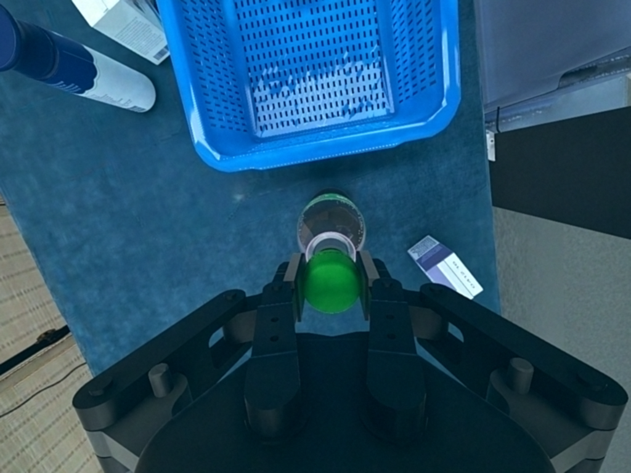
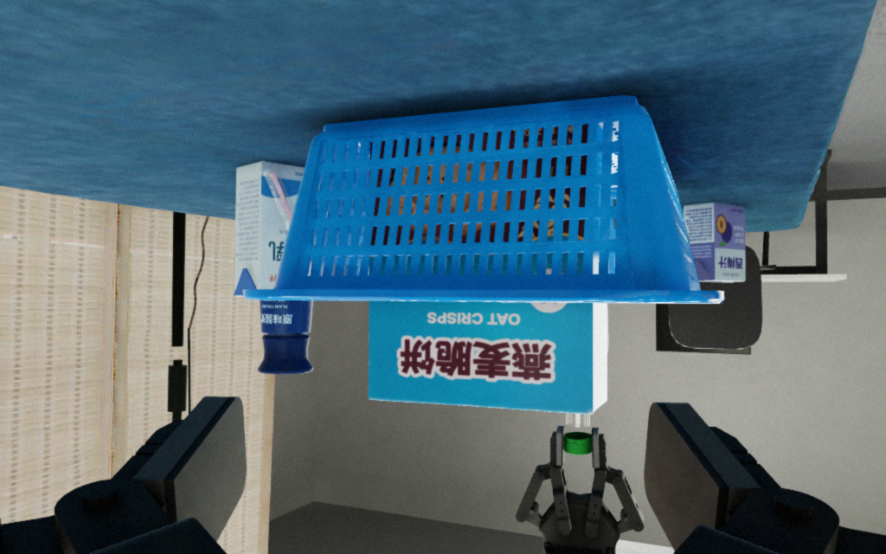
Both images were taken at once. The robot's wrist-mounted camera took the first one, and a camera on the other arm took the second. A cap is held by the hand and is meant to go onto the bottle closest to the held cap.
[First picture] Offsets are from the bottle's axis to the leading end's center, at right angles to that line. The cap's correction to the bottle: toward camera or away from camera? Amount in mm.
Toward camera, 1.6 mm.
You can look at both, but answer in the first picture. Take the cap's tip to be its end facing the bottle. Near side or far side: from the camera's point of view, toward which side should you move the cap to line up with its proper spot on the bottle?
Near side
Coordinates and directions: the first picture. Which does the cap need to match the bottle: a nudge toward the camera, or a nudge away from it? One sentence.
It needs a nudge toward the camera.
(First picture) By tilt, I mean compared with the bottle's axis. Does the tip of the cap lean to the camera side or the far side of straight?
It leans to the camera side, by 4°.
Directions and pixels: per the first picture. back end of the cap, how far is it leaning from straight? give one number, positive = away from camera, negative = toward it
+4°
